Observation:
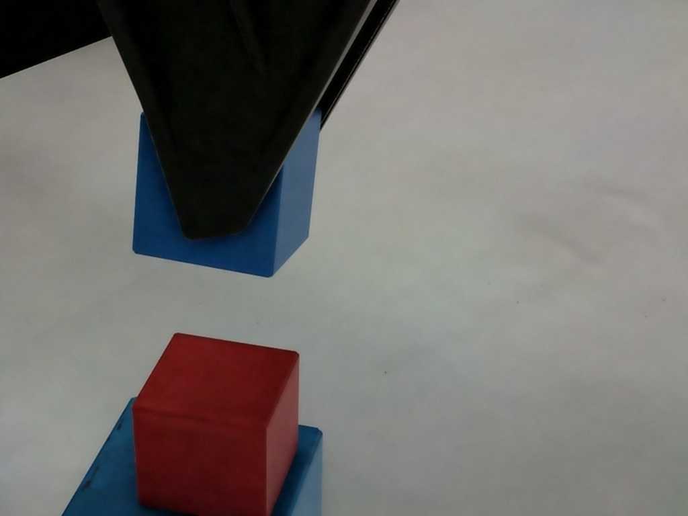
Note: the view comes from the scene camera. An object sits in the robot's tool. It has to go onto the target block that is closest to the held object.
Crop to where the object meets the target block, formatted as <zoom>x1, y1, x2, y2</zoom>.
<zoom>30, 150, 370, 490</zoom>
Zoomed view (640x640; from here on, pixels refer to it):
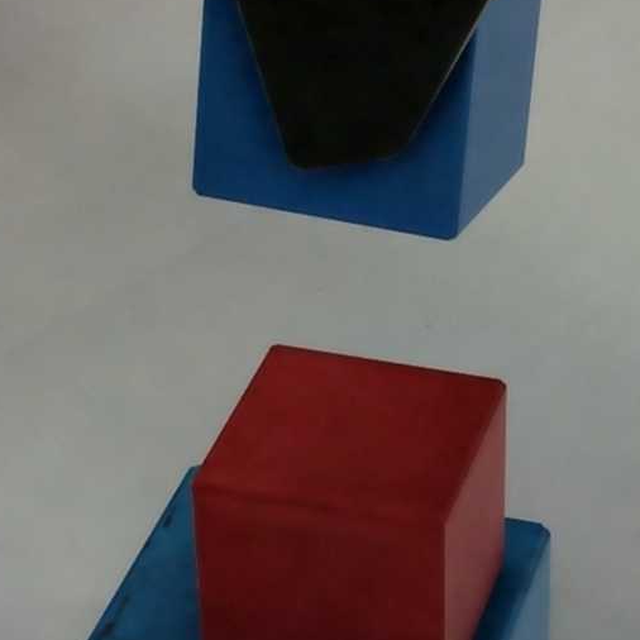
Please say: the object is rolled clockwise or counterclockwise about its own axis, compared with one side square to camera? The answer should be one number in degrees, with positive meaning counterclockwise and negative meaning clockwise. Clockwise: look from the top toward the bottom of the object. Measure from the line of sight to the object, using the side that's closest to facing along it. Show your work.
Across its bottom, its midline runs from (237, 159) to (491, 204)
Square to the camera, that would run from (229, 170) to (496, 192)
So it's rolled about 16° clockwise
=> -16
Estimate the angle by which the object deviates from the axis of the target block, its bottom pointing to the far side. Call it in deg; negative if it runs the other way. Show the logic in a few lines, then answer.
Bottom at (363, 181)
10 mm back along its center line: (371, 93)
If it were straight, that would be at (361, 101)
The difference has a component of 10.5 px to the far side
At about 4.62 px/mm, that's 10.5 / 4.62 = 2.3 mm
Its top leans asin(2.3 / 10) = 13° that way, so its bottom points to the near side
=> -13
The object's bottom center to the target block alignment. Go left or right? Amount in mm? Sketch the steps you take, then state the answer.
Bottom at (363, 181), target block at (353, 428)
Gap along the axis ≈ 33.7 mm
Pushed straight on, it lands at (369, 429)
Its miss has a component of 16.8 px right
Scale that way ≈ 8.66 px/mm
Offset = 16.8 / 8.66 = 1.9 mm
=> left, 1.9 mm
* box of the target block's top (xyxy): [186, 339, 509, 525]
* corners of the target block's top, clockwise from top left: (271, 339), (509, 377), (443, 525), (186, 481)
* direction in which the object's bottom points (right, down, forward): [-0.11, 0.94, 0.31]
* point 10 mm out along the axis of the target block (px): (350, 357)
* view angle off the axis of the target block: 53°
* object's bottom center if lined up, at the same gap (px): (345, 180)
